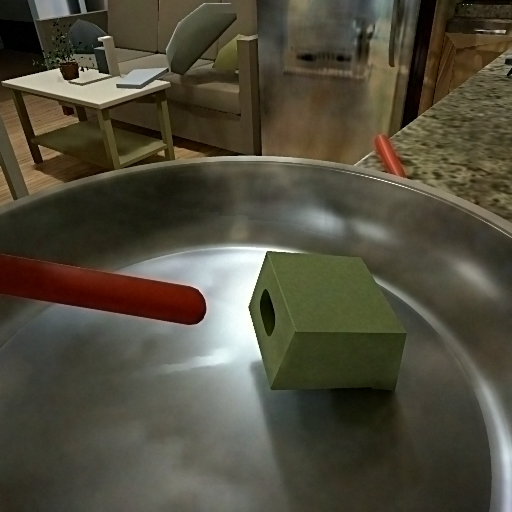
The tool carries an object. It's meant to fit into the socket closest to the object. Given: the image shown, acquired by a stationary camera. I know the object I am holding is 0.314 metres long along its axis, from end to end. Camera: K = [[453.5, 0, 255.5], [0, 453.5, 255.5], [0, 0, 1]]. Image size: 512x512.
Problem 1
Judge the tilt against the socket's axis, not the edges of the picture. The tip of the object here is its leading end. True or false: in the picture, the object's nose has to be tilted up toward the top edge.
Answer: True

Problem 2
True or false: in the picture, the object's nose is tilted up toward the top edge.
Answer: False

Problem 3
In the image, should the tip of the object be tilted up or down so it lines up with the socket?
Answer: up

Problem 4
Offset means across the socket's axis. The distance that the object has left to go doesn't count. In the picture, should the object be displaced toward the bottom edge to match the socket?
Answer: Yes

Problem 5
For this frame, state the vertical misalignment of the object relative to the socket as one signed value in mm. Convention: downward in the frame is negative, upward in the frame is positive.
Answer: +1.1 mm

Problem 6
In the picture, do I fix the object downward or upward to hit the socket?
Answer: Fix it downward in the picture.

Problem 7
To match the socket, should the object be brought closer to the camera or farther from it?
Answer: Farther

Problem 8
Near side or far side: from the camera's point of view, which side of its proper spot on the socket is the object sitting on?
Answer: Near side

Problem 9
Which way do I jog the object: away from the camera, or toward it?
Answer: away

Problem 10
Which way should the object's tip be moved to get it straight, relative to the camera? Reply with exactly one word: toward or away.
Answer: toward
